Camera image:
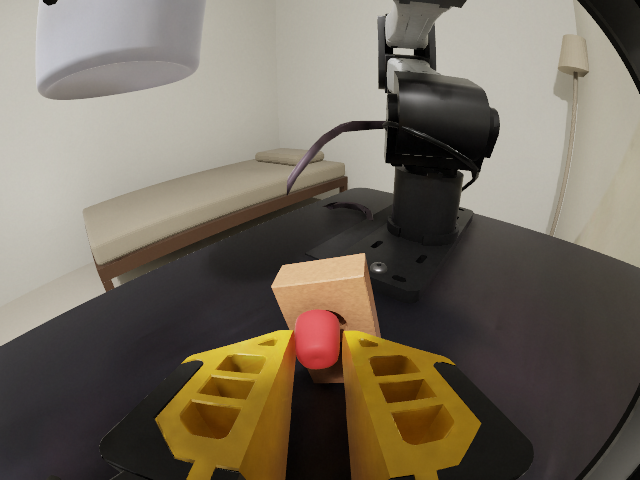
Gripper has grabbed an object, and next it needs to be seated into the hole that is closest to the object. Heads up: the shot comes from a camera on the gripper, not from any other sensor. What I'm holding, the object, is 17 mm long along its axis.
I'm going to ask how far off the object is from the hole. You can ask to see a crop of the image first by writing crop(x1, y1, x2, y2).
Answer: crop(250, 260, 360, 370)
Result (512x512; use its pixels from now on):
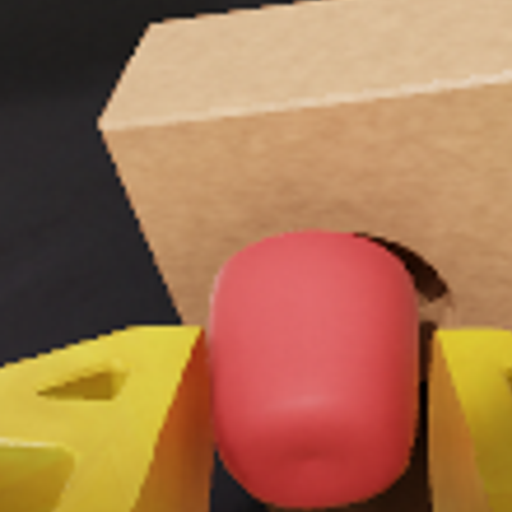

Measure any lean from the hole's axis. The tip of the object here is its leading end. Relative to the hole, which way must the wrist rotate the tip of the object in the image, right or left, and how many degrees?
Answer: Right, 9 degrees

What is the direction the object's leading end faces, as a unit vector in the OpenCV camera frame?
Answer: [0.00, -0.50, 0.87]

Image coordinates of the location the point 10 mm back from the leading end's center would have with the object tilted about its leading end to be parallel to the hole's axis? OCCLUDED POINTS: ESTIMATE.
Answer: x=292, y=388

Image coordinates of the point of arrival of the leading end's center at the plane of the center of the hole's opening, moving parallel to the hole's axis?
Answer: x=319, y=279

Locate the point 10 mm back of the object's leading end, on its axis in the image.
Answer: x=313, y=395

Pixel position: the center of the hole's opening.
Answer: x=345, y=317

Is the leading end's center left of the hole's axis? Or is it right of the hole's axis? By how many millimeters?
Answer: 2.8 mm left

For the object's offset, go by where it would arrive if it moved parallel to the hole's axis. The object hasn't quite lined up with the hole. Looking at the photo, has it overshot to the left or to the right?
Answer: It has overshot to the left.

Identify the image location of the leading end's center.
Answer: x=314, y=297

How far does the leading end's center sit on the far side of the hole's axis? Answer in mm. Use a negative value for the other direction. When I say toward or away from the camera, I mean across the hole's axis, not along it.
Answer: -3.6

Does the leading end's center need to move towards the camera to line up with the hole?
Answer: No

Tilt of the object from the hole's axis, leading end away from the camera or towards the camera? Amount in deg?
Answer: 2° towards

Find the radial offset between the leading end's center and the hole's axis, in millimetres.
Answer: 4.6
